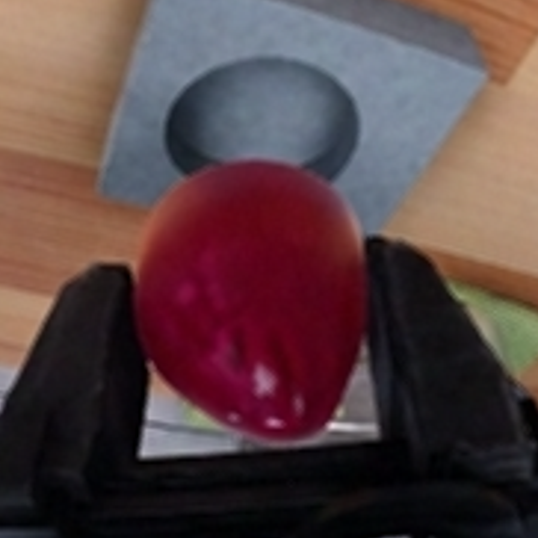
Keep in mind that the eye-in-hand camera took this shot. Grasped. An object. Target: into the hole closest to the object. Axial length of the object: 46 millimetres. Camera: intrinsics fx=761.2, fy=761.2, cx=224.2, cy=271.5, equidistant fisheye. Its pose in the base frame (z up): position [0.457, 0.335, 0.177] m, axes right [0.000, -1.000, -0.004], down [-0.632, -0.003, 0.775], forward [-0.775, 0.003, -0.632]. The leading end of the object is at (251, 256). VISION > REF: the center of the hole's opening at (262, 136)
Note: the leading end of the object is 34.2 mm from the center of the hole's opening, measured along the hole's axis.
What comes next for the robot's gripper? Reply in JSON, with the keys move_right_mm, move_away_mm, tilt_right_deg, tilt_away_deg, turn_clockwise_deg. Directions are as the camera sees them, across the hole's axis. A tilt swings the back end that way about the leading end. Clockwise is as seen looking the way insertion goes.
{"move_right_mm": 3.2, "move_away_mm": -0.5, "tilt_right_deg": 0, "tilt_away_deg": 16, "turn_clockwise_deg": 0}

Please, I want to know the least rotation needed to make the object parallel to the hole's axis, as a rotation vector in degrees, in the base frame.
[1, -16, 0]

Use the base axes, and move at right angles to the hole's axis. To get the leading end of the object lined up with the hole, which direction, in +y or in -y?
-y

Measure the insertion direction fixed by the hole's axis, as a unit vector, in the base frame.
[0.00, 0.00, -1.00]

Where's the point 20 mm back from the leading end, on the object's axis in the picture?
(251, 322)

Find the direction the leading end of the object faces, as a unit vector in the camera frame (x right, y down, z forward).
[0.03, -0.57, 0.82]

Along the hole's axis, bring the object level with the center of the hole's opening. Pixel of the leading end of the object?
(248, 138)
